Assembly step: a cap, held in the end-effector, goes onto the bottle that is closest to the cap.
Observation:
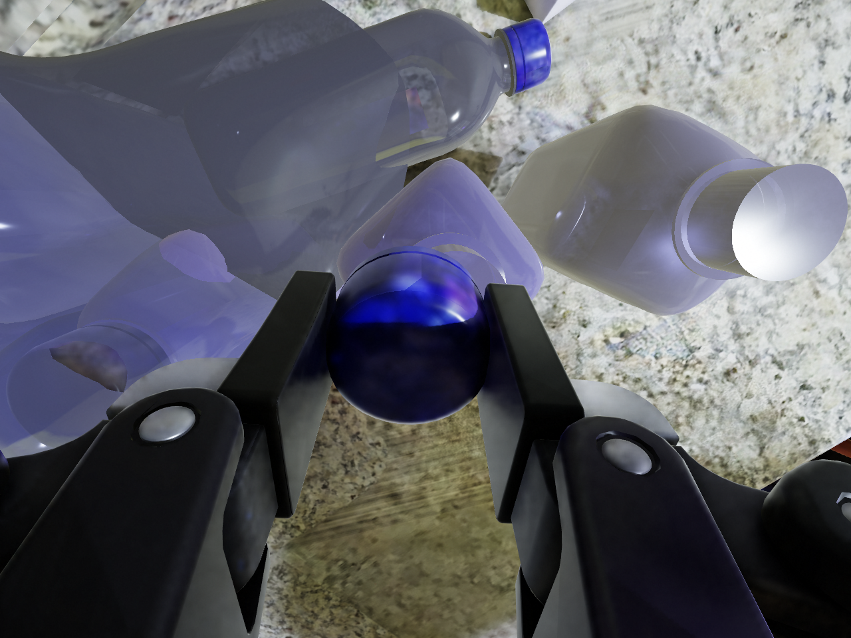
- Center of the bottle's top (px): x=454, y=306
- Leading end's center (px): x=411, y=314
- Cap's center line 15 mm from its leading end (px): x=409, y=354
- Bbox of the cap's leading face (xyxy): [339, 245, 483, 372]
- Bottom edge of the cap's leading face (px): x=412, y=372
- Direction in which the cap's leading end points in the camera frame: [-0.01, -0.49, 0.87]
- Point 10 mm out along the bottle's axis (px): x=458, y=318
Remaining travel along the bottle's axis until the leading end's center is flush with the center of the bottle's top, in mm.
Unclear when looking along the axis: probably 6 to 17 mm. A look from the side would settle it.
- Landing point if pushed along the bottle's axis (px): x=411, y=304
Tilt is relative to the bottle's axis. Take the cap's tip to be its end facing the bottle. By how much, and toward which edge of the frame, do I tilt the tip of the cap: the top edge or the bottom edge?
14° toward the bottom edge
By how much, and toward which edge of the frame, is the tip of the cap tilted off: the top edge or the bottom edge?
14° toward the top edge
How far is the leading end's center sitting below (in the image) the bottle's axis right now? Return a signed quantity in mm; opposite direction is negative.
-1
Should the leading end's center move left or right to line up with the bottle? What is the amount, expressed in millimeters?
Right, 10 mm
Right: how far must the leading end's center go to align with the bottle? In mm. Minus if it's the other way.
10
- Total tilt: 14 deg
